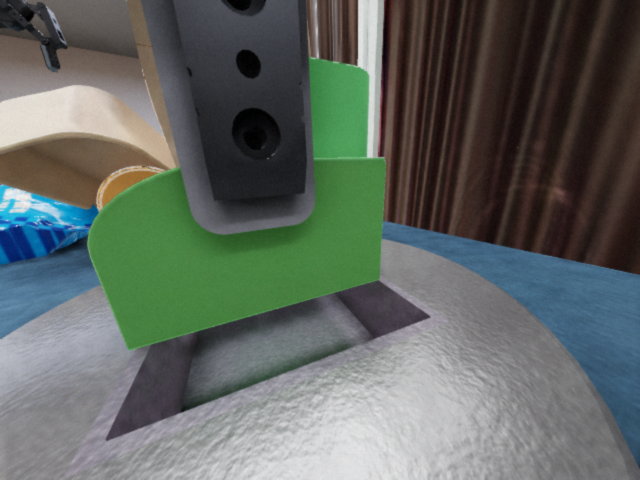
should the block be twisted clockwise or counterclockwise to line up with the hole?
clockwise
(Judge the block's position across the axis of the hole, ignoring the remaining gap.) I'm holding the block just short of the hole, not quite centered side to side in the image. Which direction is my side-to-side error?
Leftward.
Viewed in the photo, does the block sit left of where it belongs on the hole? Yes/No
Yes
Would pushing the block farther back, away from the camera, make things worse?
Yes
